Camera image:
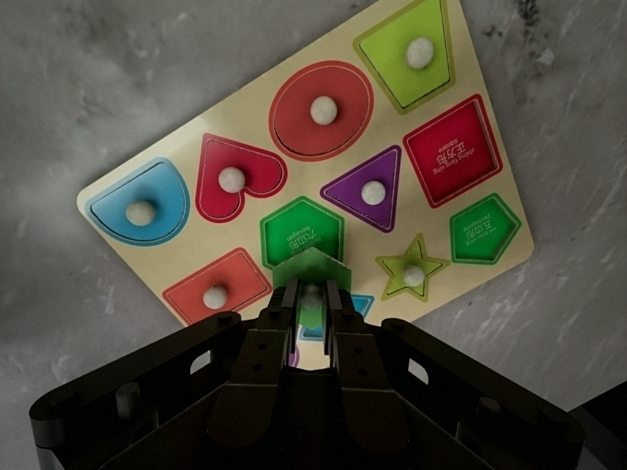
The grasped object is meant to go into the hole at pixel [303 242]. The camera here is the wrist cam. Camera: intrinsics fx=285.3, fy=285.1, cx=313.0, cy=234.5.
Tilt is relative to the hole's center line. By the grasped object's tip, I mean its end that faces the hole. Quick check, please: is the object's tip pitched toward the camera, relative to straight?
No
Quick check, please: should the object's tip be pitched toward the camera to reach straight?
Yes
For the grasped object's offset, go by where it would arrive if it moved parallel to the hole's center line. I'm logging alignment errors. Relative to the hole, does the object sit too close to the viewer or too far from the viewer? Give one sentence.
It sits too far from the viewer.
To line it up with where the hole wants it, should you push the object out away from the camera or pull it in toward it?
Pull in
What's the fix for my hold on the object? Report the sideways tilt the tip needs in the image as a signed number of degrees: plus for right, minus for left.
-6°
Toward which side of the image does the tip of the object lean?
Right
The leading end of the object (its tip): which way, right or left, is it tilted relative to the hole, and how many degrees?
Right, 6°
